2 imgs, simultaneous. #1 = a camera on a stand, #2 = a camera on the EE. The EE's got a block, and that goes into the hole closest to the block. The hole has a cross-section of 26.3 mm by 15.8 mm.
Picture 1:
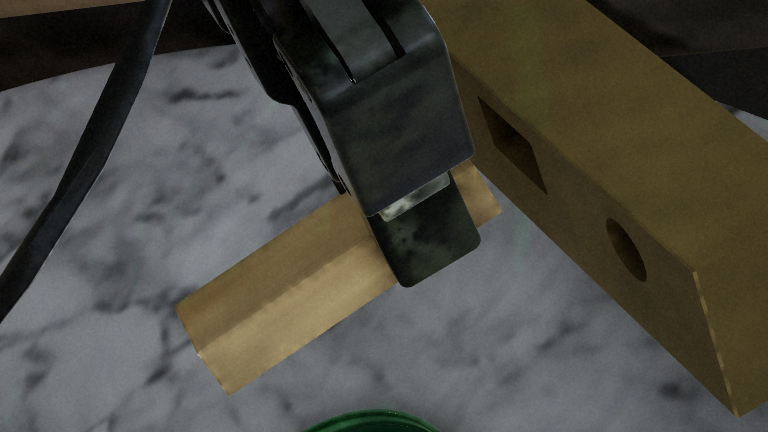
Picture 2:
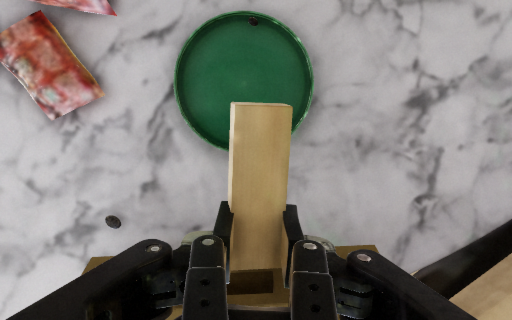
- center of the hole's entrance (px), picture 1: [512, 145]
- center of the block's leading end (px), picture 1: [471, 167]
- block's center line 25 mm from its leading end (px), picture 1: [382, 228]
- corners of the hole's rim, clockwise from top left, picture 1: [476, 94], [530, 143], [548, 196], [494, 146]
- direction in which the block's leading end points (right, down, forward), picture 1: [0.83, -0.56, 0.02]
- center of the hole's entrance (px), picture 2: [246, 282]
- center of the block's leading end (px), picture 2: [253, 262]
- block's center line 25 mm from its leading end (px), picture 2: [255, 213]
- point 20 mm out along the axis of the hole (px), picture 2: [245, 248]
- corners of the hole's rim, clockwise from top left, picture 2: [220, 273], [272, 271], [275, 292], [218, 295]
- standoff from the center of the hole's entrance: 10 mm
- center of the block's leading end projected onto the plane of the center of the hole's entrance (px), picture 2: [253, 279]
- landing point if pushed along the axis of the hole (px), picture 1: [508, 146]
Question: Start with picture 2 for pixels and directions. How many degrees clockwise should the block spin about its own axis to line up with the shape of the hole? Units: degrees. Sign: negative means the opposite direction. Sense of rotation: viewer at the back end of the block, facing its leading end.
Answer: 9
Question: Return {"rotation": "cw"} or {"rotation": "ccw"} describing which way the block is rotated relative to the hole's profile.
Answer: {"rotation": "ccw"}
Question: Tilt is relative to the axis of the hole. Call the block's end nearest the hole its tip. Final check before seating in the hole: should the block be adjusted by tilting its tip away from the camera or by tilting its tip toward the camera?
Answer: It should be adjusted by tilting its tip 9° away from the camera.
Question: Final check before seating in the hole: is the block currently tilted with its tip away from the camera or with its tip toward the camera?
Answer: It is tilted with its tip 9° toward the camera.
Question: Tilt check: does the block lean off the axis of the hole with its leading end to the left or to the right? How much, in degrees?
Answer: left, 5 degrees
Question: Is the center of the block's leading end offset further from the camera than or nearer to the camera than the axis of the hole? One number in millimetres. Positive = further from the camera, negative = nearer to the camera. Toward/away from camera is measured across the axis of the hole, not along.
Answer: 2
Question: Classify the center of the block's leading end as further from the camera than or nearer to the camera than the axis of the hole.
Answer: further
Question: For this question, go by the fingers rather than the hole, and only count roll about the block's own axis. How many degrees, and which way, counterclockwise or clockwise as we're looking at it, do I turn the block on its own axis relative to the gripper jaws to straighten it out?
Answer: 11 degrees clockwise
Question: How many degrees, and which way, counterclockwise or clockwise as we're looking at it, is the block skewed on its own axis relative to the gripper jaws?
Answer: 11 degrees counterclockwise
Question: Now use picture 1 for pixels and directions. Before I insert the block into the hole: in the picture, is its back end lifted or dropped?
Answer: Dropped
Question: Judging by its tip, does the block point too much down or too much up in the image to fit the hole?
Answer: up
